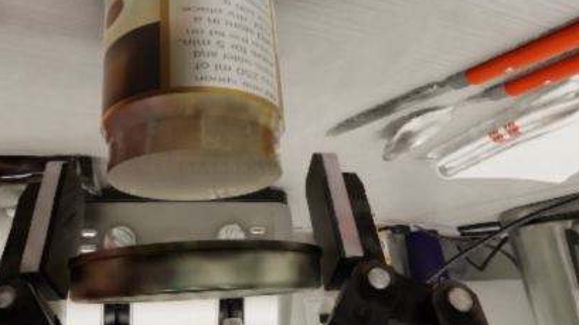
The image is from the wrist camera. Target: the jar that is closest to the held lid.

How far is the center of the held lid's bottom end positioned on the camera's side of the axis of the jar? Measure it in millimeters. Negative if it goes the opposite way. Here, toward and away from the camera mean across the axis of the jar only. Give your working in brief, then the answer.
Leading end at (197, 258), jar at (196, 179)
Gap along the axis ≈ 34.0 mm
Pushed straight on, it lands at (194, 153)
Its miss has a component of 25.3 px toward the camera
Scale that way ≈ 0.87 px/mm
Offset = 25.3 / 0.87 = 29.1 mm
So: 29.1
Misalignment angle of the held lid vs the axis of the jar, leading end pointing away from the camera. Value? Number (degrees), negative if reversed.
-1
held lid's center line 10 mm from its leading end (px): (199, 291)
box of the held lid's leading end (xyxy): [67, 238, 321, 270]
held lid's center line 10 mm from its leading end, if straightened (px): (199, 291)
